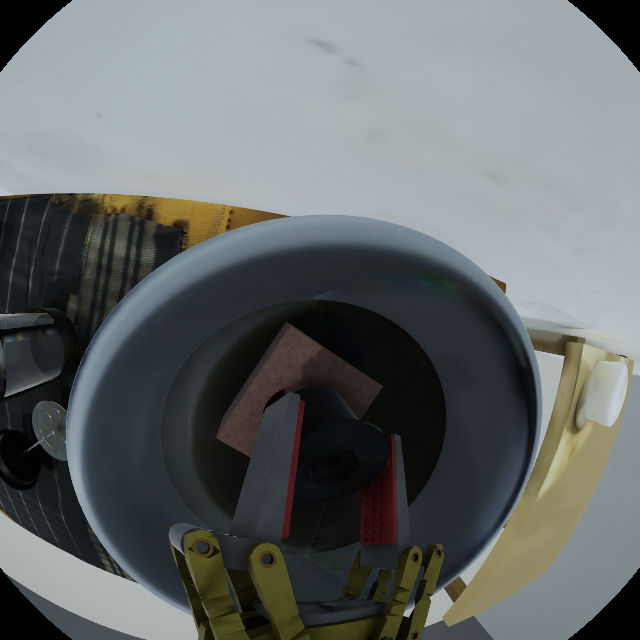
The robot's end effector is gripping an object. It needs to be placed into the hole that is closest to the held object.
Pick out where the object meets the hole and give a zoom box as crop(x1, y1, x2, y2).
crop(230, 300, 390, 460)
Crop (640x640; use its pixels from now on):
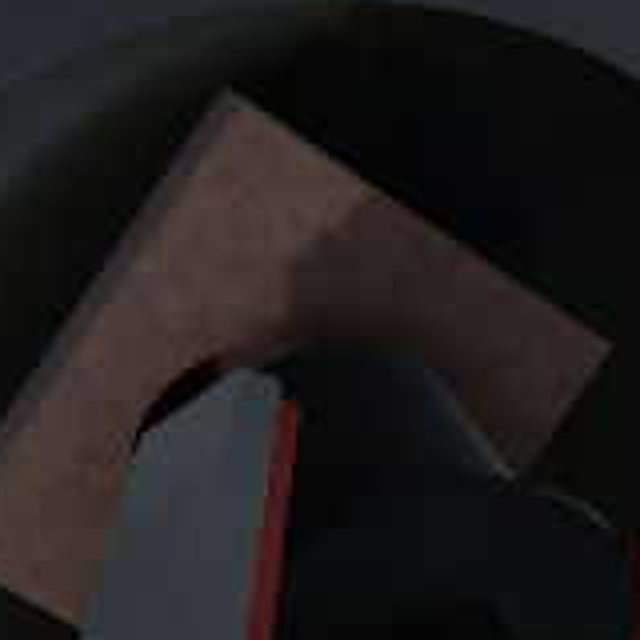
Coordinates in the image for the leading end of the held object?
(332, 447)
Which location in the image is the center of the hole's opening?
(271, 477)
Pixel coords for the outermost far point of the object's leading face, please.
(366, 532)
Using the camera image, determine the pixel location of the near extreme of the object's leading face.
(293, 350)
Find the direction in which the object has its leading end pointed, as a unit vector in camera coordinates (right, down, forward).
[-0.24, -0.30, 0.92]
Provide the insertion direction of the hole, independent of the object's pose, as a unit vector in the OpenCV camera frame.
[-0.20, -0.05, 0.98]
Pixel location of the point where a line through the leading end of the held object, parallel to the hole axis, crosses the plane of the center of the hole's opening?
(323, 430)
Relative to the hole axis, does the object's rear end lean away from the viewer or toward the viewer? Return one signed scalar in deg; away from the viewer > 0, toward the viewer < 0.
15
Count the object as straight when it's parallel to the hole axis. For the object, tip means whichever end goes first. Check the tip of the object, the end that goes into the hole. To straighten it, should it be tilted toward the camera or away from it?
Away from it
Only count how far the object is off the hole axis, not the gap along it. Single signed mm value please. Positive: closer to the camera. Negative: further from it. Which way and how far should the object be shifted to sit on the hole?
-3.9
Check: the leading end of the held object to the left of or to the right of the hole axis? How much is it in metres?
0.0099 m right
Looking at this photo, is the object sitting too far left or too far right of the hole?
It's sitting too far right.
